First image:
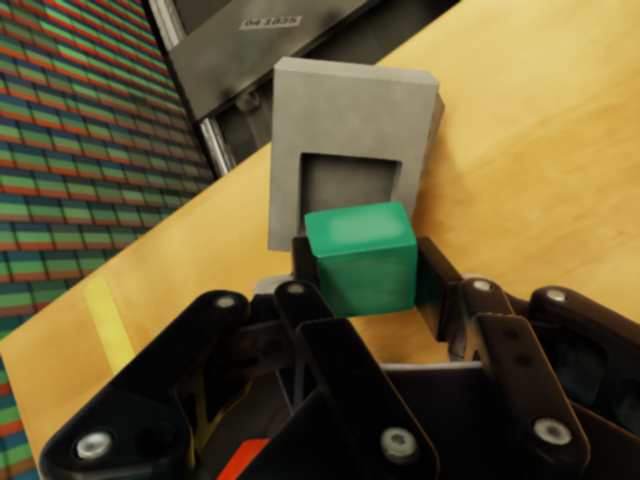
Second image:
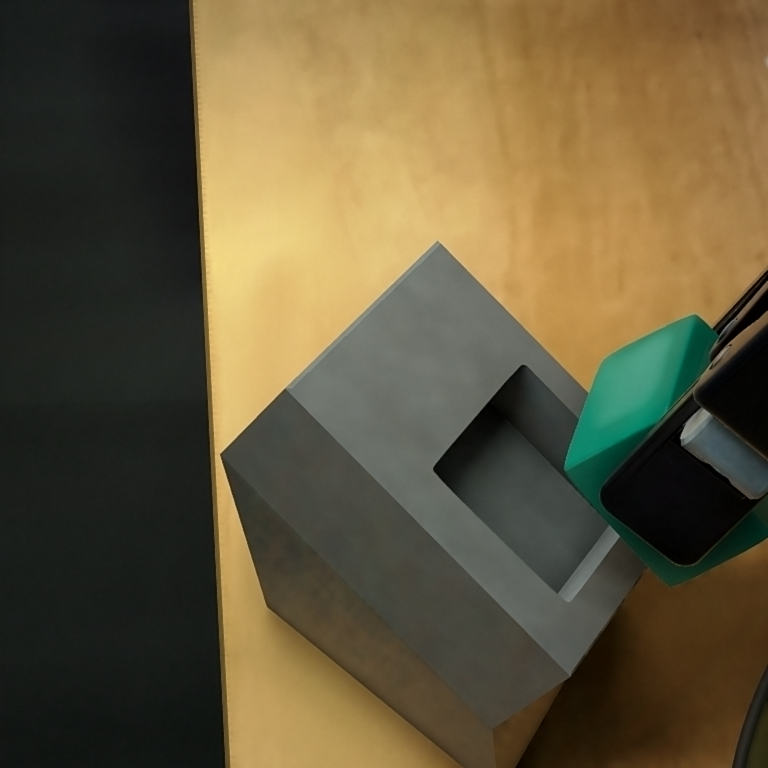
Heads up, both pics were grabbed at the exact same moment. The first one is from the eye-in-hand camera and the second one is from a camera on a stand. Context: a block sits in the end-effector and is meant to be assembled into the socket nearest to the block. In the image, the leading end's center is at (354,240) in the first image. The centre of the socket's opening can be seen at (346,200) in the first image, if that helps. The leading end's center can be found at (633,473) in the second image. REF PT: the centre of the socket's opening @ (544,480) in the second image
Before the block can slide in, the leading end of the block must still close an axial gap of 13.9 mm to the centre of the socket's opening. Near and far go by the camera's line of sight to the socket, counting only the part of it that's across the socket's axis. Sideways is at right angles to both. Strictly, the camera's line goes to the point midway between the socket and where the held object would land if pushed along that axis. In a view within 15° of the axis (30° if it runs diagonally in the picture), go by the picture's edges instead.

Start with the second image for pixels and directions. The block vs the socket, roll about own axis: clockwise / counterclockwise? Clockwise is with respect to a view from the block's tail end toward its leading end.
Counterclockwise
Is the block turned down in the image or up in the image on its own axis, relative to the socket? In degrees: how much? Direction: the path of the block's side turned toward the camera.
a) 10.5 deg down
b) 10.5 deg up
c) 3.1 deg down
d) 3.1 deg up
a
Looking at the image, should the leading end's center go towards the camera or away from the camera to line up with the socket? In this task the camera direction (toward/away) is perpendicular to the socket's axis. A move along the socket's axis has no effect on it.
Towards
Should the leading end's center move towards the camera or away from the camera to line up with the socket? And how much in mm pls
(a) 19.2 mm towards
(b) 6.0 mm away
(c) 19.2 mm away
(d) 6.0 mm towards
d
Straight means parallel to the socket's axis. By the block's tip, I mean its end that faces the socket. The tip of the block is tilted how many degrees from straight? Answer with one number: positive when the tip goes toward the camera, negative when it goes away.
+10.3°
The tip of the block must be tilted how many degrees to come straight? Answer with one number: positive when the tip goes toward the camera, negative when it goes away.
-10.3°
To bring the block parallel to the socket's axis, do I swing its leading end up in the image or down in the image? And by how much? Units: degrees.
10.6 deg down
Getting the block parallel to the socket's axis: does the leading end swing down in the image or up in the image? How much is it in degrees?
10.6 deg down
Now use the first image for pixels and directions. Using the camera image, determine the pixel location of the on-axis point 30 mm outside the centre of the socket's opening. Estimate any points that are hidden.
(345,235)
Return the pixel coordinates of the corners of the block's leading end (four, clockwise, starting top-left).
(303,211), (401,199), (399,266), (313,276)
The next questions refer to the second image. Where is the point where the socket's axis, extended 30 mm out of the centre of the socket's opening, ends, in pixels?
(636,406)
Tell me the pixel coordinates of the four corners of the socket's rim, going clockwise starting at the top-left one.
(523,362), (652,492), (567,607), (428,467)
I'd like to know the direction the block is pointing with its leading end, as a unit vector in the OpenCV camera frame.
[-0.71, 0.39, 0.58]
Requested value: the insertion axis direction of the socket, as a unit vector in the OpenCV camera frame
[-0.51, 0.48, 0.71]
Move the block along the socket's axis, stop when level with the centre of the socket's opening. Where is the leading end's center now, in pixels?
(591,505)
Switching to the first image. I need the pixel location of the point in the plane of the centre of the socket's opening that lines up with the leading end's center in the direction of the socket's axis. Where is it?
(354,224)
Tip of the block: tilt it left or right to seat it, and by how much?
Right by 6.7°
